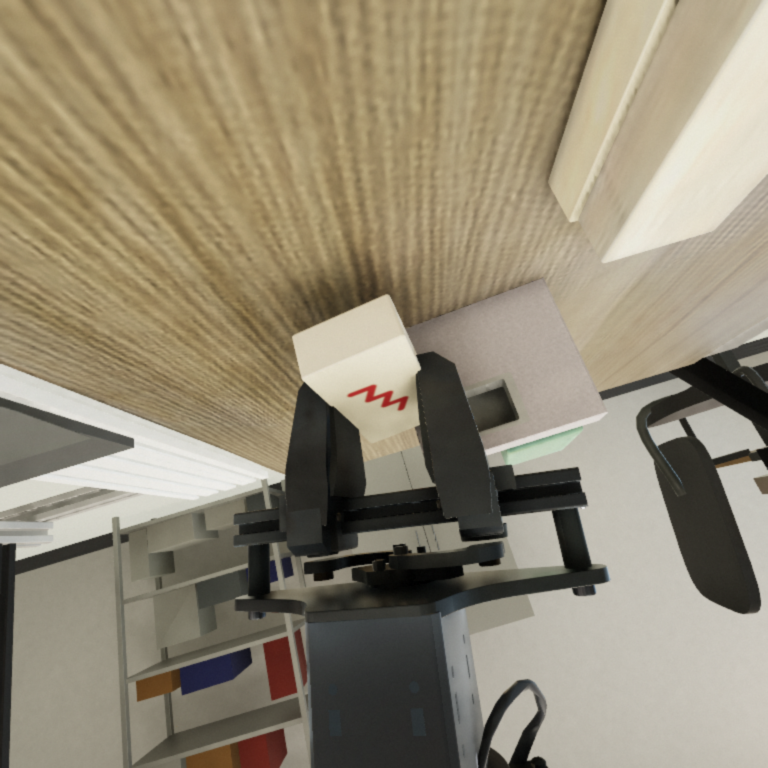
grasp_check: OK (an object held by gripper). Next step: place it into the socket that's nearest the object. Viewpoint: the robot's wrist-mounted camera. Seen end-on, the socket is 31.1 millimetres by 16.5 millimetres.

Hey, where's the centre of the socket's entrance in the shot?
[471, 411]
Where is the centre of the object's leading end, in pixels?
[401, 413]
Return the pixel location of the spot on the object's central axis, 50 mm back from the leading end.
[358, 353]
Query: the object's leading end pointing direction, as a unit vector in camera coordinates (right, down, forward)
[0.27, 0.40, 0.87]
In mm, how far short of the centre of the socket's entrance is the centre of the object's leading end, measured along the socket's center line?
Unclear when looking along the axis: about 0 to 8 mm. A side view would help.
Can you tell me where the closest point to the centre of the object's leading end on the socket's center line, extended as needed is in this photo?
[470, 410]
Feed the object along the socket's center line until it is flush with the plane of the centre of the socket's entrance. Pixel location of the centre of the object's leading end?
[402, 414]
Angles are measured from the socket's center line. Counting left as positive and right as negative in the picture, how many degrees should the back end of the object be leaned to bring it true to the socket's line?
-2°
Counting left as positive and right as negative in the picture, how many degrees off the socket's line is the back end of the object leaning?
2°
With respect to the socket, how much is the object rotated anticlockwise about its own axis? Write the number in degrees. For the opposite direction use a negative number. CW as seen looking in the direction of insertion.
+4
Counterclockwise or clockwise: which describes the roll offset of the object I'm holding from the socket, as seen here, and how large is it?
Counterclockwise, 4°.
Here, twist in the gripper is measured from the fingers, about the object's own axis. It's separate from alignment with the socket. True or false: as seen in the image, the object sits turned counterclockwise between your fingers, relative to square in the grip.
True
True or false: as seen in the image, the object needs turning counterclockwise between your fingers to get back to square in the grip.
False
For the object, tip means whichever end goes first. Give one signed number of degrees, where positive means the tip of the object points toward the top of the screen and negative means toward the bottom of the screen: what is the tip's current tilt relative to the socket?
-8
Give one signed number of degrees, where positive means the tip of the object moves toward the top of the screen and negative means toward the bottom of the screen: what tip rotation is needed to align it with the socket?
8
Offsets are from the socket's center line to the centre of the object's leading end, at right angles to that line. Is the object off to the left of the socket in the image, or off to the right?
It's off to the left.
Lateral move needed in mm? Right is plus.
26.4 mm
